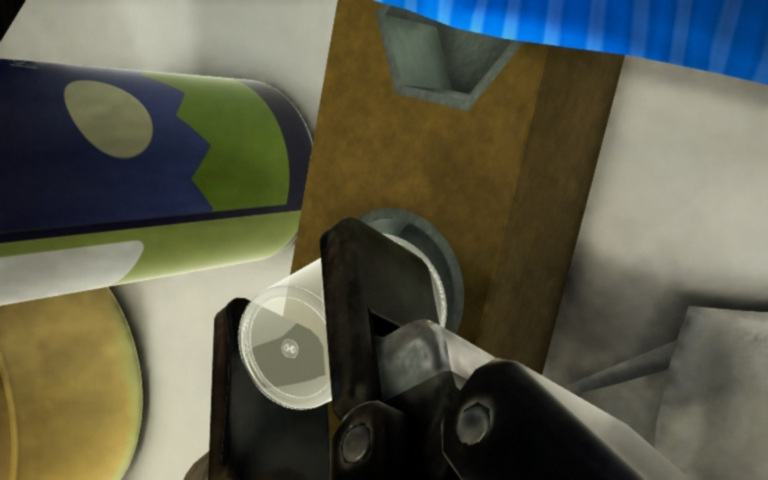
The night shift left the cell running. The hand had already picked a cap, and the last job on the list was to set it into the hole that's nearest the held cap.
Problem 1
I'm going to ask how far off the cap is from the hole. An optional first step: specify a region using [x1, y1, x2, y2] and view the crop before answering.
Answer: [160, 80, 560, 480]
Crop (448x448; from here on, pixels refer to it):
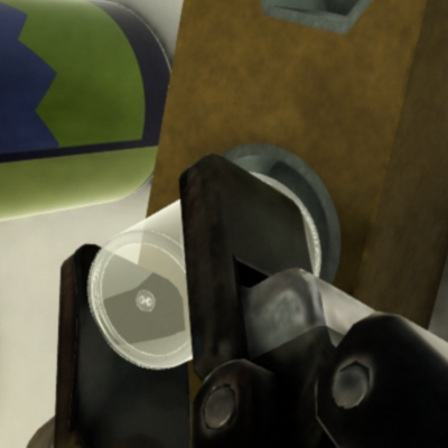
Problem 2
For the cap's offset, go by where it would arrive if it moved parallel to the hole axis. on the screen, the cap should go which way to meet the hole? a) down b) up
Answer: b
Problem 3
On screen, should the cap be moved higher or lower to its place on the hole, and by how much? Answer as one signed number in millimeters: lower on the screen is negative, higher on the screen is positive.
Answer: +2 mm
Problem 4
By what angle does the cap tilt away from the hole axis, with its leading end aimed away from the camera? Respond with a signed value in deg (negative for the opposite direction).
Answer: 5
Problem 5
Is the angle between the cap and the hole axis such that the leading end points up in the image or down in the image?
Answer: up
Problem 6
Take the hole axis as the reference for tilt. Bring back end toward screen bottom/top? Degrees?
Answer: Toward screen top, 6°
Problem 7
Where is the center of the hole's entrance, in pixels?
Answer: (259, 234)
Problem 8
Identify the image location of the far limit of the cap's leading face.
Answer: (187, 266)
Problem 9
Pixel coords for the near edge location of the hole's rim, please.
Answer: (325, 216)
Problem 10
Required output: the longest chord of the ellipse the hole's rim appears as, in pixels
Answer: 159
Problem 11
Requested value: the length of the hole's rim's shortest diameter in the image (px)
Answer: 130
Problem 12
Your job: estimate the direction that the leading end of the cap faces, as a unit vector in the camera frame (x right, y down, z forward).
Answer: [0.46, -0.16, 0.87]
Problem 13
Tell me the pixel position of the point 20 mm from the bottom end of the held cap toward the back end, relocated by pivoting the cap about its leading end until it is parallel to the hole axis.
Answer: (178, 268)
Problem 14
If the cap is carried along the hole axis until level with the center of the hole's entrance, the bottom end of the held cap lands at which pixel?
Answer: (264, 244)
